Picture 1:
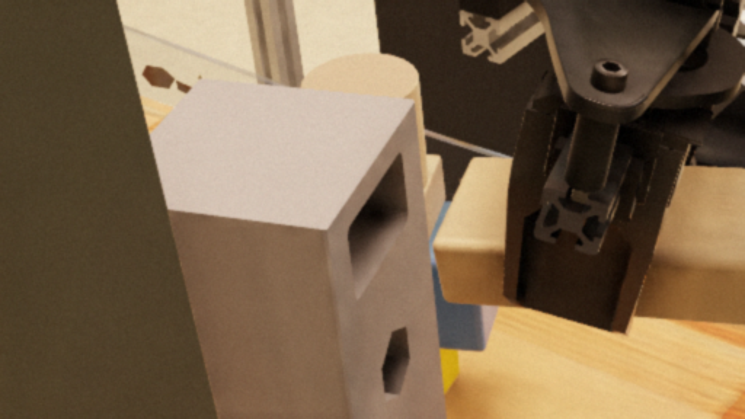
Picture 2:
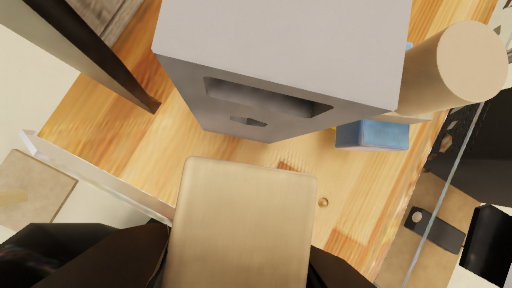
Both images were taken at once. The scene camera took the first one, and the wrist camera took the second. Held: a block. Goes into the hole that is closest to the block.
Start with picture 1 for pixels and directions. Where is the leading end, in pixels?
(456, 228)
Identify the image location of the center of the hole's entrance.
(379, 224)
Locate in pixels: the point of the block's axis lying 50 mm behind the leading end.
(710, 244)
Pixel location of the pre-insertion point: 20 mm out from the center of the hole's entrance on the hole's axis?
(473, 236)
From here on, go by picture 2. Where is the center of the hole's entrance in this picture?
(264, 100)
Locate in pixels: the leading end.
(251, 165)
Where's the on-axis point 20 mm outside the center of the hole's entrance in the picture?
(250, 178)
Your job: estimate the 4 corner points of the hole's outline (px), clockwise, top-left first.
(202, 74), (337, 106), (308, 119), (206, 96)
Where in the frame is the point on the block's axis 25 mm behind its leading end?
(234, 274)
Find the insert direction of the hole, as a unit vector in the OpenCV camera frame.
[0.19, -0.98, 0.08]
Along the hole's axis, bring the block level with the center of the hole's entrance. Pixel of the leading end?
(264, 98)
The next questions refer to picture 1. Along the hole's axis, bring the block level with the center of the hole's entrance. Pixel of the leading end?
(377, 218)
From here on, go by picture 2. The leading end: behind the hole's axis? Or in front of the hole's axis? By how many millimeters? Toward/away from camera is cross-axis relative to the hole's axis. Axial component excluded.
in front, 2.0 mm
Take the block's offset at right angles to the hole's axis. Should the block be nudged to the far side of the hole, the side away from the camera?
Yes
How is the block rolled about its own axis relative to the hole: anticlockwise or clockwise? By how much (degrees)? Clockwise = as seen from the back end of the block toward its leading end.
anticlockwise, 5°
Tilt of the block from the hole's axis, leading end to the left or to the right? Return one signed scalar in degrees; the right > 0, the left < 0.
-2
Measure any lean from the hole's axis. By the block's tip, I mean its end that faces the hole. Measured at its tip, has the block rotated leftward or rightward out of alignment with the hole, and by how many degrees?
Leftward, 2°
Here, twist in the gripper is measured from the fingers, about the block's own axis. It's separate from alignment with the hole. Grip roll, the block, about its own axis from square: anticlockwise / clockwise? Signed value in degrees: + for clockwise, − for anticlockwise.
-6
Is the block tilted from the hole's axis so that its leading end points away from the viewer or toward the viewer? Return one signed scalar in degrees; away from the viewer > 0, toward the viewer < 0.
3
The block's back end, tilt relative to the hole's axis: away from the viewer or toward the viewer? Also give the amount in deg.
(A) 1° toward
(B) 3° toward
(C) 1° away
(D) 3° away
B
